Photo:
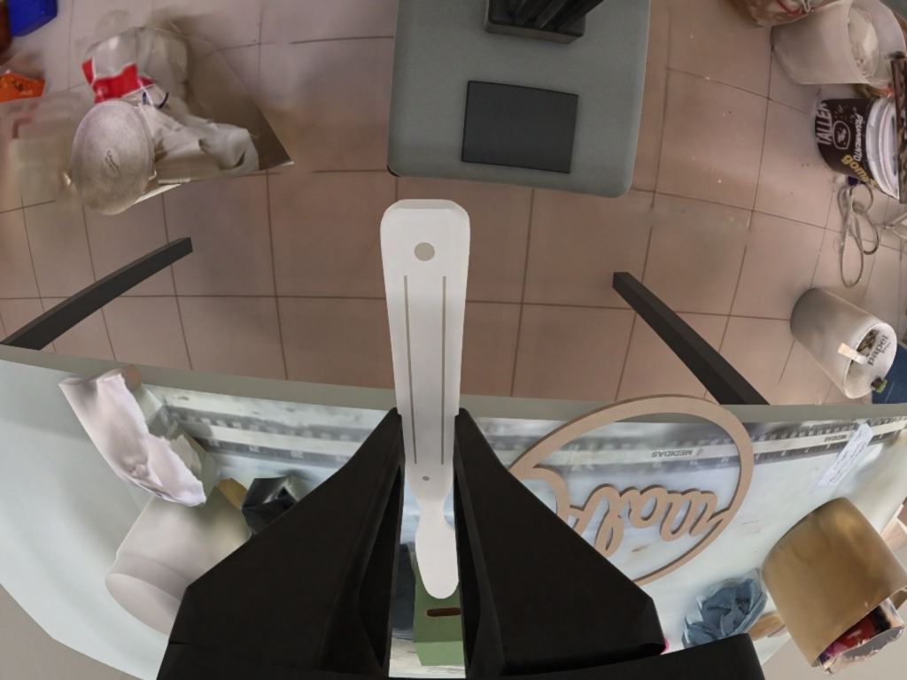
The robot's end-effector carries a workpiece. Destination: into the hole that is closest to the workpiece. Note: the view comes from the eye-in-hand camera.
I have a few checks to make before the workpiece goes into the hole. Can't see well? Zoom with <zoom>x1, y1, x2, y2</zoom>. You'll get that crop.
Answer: <zoom>390, 530, 500, 640</zoom>
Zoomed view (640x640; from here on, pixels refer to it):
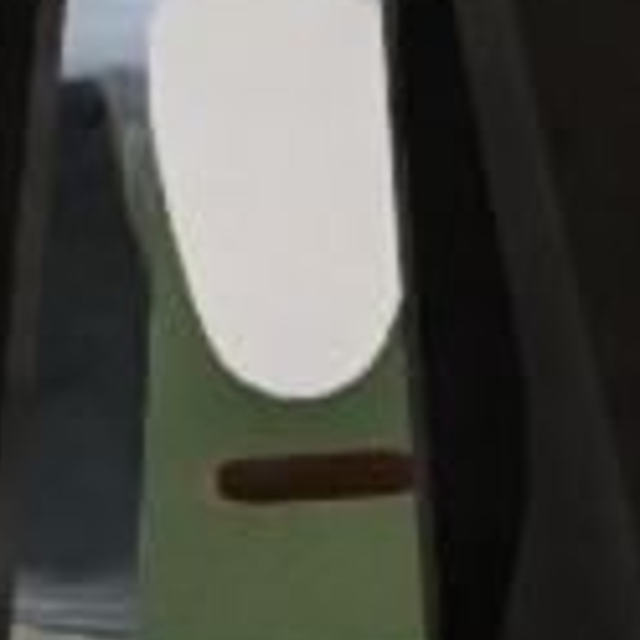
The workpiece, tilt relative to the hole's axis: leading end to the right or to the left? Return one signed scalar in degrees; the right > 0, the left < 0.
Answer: -4
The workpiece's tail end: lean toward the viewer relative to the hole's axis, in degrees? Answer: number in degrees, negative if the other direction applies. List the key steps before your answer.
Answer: If it were straight, the workpiece would be seen about 32° from end-on
It's seen about 19° from end-on
Its tail end leans 32 - 19 = 13° toward the viewer, so its leading end points away from the viewer
Answer: 13
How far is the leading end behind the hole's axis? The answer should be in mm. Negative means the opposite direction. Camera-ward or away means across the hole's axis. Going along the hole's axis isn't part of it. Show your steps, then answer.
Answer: Leading end at (296, 390), hole at (316, 477)
Gap along the axis ≈ 15.8 mm
Pushed straight in, it lands at (315, 477)
Its miss has a component of 0.1 px toward the viewer
Scale that way ≈ 9.23 px/mm
Offset = 0.1 / 9.23 = 0.0 mm
Answer: 0.0
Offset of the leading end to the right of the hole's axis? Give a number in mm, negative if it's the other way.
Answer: -0.1
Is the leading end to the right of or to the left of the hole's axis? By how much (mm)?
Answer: 0.1 mm left
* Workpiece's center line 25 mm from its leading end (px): (295, 290)
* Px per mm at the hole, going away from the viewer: 9.2
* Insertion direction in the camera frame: [0.09, 0.90, 0.43]
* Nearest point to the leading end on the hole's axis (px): (297, 390)
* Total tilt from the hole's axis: 14°
